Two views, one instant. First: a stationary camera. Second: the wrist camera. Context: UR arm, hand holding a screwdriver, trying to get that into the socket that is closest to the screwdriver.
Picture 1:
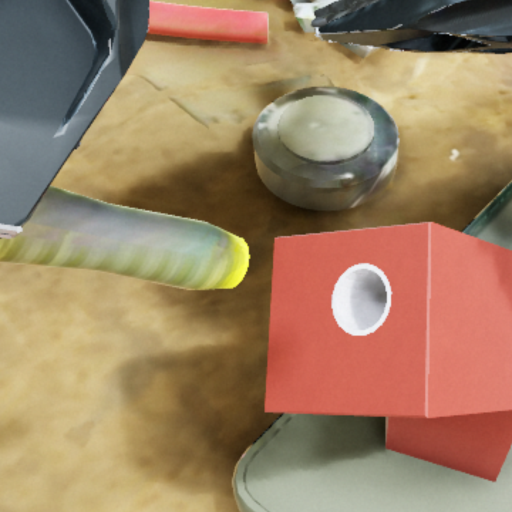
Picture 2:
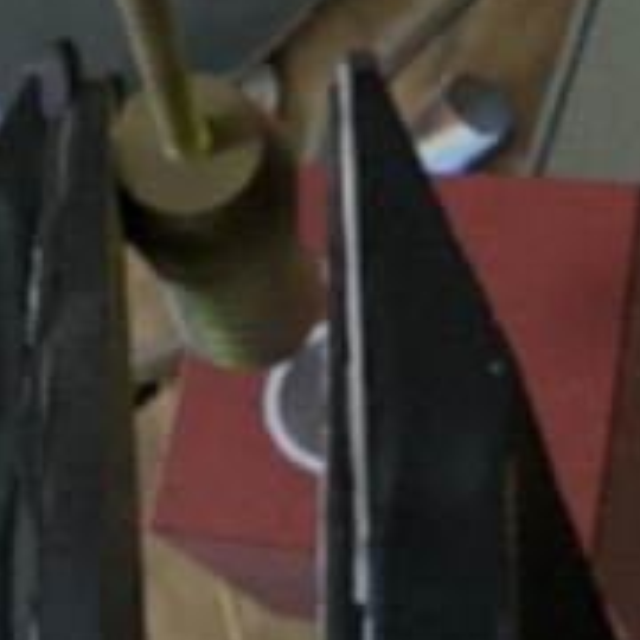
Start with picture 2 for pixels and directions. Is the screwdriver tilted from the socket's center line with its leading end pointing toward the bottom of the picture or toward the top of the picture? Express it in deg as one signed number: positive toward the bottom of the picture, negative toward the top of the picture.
-5

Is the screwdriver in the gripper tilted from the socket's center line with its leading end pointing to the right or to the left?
left

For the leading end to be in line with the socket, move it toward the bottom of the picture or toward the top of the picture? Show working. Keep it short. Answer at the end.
Leading end at (255, 319), socket at (344, 396)
Gap along the axis ≈ 31.5 mm
Pushed straight in, it lands at (354, 430)
Its miss has a component of 34.7 px toward the bottom of the picture
Scale that way ≈ 11.1 px/mm
Offset = 34.7 / 11.1 = 3.1 mm
Answer: up
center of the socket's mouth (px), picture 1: (361, 299)
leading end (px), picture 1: (233, 262)
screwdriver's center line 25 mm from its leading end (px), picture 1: (64, 229)
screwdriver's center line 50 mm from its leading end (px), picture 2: (161, 80)
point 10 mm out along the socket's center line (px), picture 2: (316, 363)
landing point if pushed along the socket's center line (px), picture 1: (355, 284)

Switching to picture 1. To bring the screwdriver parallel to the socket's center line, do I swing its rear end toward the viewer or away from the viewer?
toward

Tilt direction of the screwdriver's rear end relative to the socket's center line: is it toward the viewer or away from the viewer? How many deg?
away, 11 degrees
